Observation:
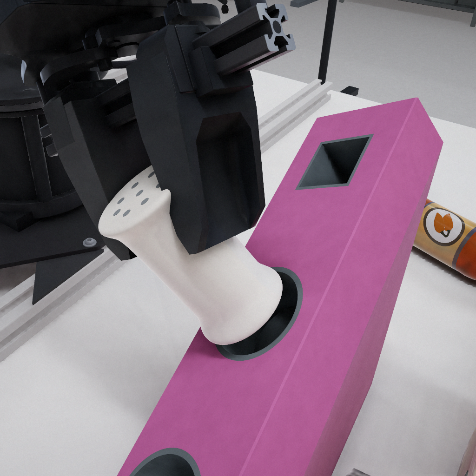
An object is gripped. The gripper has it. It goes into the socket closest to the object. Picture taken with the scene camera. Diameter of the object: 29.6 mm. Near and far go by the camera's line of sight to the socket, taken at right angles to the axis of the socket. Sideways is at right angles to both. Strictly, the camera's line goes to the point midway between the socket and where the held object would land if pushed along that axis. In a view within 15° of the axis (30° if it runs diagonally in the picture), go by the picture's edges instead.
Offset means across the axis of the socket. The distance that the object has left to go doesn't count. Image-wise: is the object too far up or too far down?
Too far down
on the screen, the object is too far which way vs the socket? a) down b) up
a
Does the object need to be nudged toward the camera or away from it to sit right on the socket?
Toward it
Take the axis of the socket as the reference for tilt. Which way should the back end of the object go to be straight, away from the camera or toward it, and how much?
Toward the camera, 3 degrees.
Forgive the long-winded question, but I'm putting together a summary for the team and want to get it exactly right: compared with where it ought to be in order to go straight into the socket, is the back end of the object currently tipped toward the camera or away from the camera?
Away
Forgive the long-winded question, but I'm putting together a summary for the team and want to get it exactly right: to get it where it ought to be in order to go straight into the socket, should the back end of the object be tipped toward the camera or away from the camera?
Toward
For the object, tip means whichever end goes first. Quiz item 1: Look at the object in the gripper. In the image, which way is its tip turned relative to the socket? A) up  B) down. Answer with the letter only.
B
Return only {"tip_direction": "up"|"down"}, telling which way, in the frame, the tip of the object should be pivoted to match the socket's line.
{"tip_direction": "up"}
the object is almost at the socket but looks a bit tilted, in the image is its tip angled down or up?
its tip is angled down.
